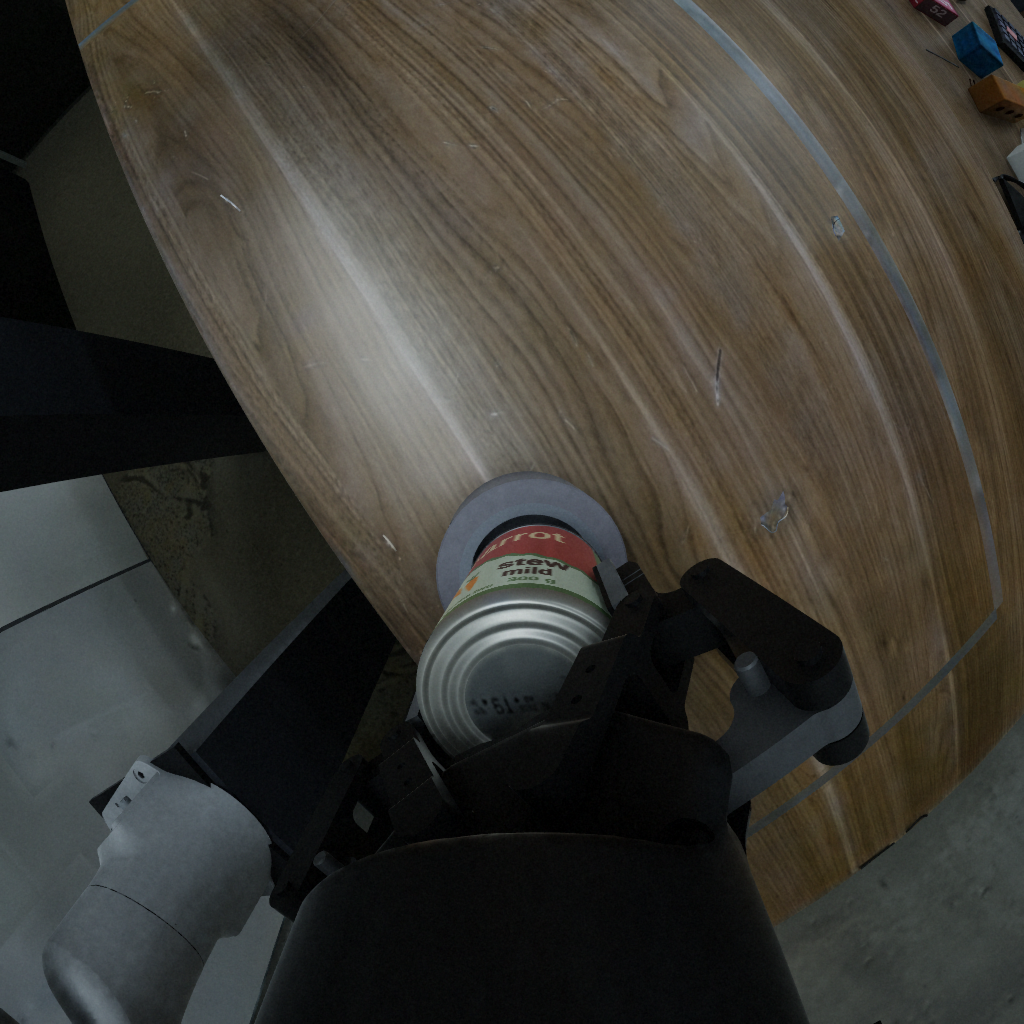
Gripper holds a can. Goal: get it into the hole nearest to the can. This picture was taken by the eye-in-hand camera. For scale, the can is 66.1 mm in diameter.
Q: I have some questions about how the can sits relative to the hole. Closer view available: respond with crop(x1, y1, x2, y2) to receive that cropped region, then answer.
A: crop(400, 430, 730, 760)
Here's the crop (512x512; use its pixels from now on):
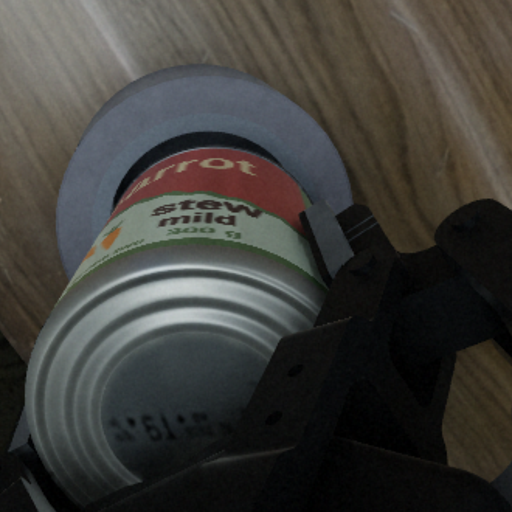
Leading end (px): (215, 252)
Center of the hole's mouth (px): (206, 227)
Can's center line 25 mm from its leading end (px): (212, 280)
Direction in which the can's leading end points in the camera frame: [0.08, -0.15, 0.99]
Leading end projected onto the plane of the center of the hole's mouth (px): (206, 219)
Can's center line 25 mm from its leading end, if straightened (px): (222, 281)
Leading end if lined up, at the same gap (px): (215, 261)
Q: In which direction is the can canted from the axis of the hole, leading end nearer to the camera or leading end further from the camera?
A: Further
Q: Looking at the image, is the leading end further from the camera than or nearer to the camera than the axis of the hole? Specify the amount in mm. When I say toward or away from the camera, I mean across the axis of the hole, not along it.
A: Nearer, 2.7 mm
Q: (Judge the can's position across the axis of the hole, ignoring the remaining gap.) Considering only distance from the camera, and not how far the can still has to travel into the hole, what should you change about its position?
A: Move it farther from the camera
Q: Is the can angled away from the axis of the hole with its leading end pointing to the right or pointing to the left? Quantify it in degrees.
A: Right, 6.3 degrees
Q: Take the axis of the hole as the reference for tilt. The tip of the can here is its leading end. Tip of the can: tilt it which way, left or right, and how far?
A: 6.3° to the left
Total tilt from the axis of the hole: 6.7 degrees
